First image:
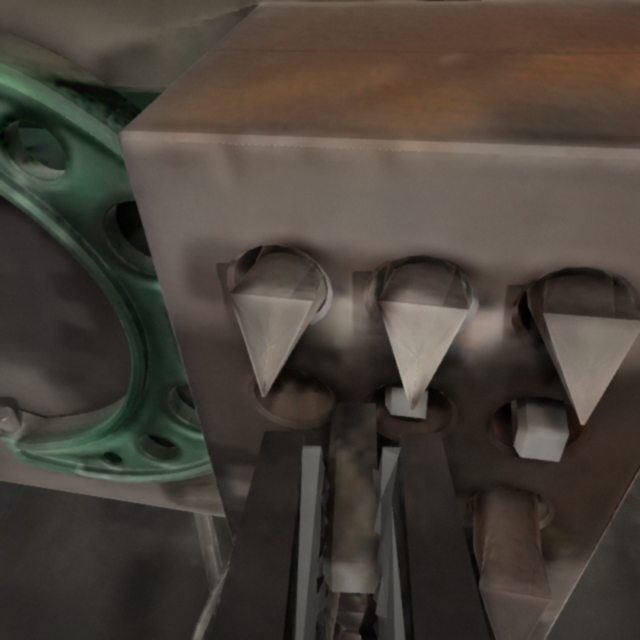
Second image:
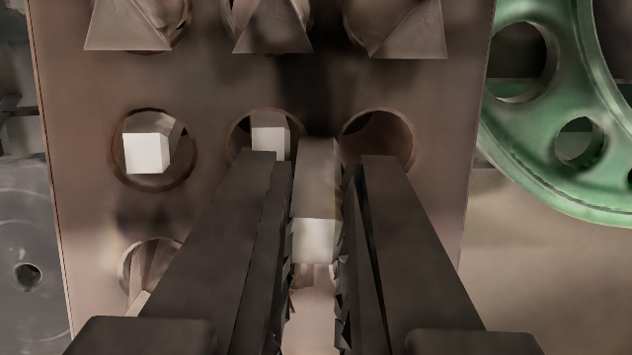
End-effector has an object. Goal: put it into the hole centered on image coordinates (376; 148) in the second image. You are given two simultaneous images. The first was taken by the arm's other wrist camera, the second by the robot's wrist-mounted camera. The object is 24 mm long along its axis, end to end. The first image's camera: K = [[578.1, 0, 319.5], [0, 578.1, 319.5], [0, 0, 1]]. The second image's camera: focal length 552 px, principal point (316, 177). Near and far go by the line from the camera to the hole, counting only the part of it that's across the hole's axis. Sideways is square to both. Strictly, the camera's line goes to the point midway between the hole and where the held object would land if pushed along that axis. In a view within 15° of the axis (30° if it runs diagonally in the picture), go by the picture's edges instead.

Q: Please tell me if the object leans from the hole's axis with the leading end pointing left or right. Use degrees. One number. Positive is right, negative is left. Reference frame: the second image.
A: 11
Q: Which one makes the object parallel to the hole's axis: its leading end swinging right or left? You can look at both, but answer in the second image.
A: left
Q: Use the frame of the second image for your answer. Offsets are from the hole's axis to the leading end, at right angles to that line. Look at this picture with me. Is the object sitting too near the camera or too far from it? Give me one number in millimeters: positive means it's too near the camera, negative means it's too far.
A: +5.0 mm
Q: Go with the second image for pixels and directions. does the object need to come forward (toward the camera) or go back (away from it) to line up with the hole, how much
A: back, 5.0 mm
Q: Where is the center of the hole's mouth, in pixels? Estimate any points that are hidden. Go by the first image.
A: (291, 399)
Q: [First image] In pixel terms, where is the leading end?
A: (353, 418)
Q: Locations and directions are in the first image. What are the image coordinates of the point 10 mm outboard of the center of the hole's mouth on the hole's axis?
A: (274, 456)
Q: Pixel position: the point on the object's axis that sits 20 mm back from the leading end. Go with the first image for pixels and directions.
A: (351, 547)
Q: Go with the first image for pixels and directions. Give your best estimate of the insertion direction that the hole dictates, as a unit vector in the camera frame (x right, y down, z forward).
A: [0.20, -0.65, 0.73]
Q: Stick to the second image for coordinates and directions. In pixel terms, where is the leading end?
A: (318, 154)
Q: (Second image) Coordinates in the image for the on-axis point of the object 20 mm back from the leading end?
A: (315, 224)
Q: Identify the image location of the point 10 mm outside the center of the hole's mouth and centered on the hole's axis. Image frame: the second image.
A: (393, 169)
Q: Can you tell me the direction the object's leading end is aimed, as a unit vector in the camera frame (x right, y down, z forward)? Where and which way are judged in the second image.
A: [0.02, -0.45, 0.89]
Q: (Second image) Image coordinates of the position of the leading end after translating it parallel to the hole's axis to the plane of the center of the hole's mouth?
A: (317, 149)
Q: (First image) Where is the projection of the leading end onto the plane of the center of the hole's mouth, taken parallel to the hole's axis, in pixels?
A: (355, 407)
